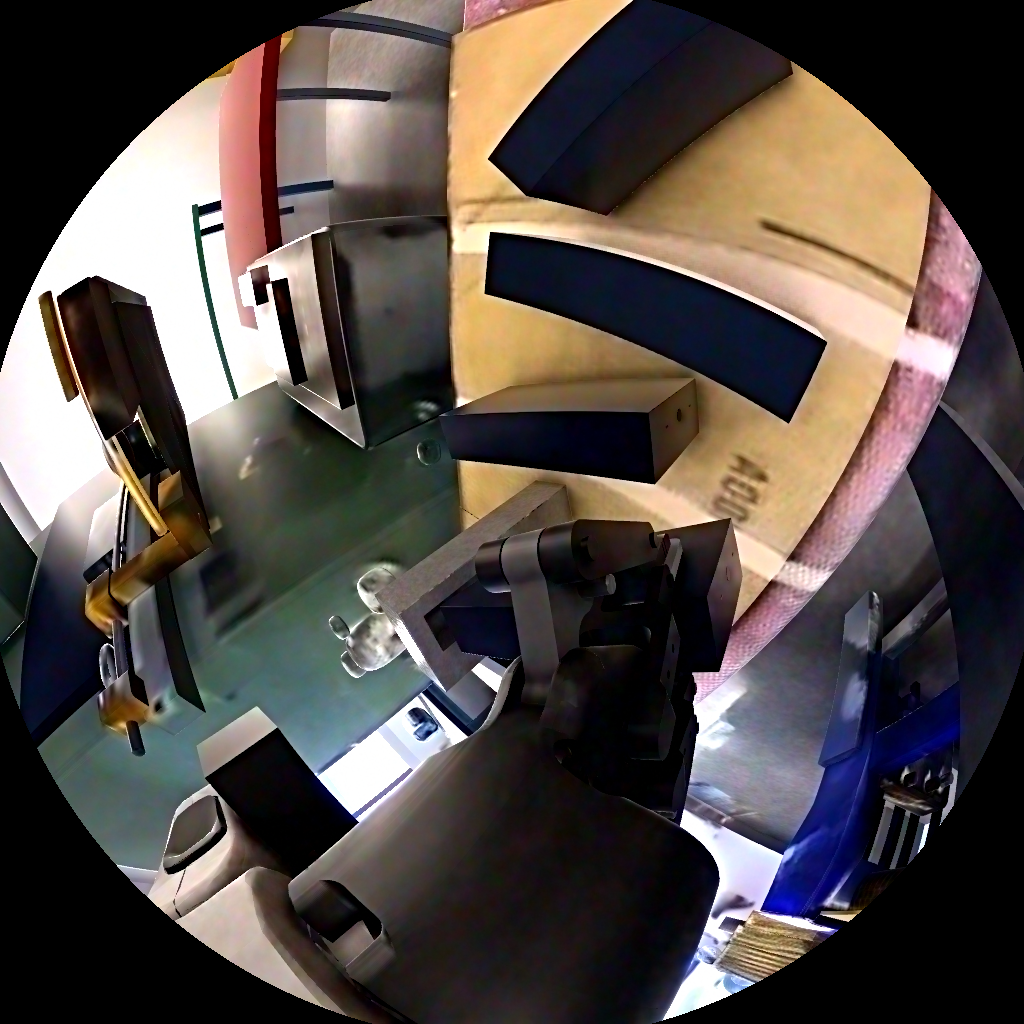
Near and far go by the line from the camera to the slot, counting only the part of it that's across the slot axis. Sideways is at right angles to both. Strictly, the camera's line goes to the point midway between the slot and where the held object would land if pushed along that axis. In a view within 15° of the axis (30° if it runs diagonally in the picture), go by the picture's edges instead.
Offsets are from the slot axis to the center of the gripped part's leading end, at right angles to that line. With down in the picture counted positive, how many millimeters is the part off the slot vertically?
-5 mm

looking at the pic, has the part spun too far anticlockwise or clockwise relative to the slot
clockwise

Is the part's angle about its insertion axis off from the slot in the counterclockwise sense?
No.

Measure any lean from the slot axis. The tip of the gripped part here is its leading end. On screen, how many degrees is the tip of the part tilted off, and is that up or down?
18°, down

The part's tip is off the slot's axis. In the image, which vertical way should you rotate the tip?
Up
